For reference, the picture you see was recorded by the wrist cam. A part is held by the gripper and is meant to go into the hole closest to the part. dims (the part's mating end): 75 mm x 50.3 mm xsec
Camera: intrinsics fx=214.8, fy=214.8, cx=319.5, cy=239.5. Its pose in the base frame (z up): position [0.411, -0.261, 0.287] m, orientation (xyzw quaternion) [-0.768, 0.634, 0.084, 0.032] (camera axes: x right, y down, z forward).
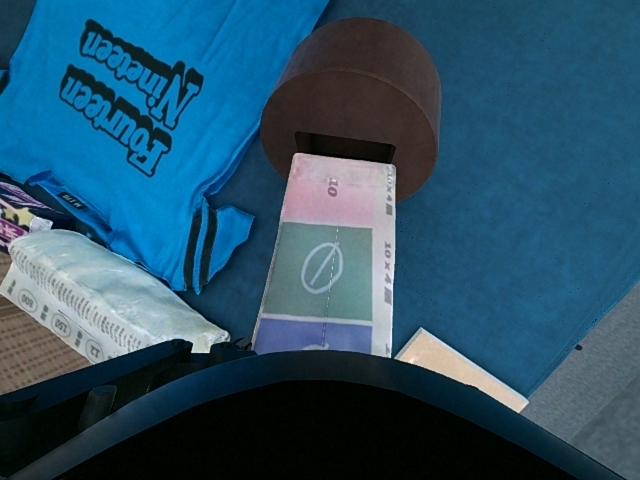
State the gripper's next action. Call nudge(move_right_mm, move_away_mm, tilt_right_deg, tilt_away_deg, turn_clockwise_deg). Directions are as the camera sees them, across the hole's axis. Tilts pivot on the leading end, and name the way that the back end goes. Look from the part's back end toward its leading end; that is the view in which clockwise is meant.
nudge(-2.3, -1.0, -7, 0, -6)
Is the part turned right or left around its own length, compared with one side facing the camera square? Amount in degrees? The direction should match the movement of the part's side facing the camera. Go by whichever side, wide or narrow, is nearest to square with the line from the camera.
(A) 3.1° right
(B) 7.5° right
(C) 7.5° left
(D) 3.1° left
A
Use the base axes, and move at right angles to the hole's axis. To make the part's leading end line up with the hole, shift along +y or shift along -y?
+y
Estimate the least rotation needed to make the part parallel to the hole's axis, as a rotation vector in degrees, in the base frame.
[-3, 1, -6]
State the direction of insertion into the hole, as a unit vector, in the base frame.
[0.89, -0.01, -0.45]
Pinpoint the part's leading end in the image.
(341, 177)
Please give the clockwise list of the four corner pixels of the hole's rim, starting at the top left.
(293, 130), (397, 144), (382, 190), (302, 176)
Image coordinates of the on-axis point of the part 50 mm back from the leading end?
(334, 233)
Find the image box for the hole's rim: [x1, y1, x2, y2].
[293, 130, 397, 190]
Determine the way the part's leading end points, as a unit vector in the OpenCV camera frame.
[0.13, -0.92, 0.36]
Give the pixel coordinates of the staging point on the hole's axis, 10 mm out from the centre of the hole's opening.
(339, 172)
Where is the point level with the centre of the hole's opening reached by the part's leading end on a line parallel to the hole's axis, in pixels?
(344, 164)
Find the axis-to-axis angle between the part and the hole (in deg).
6.7°
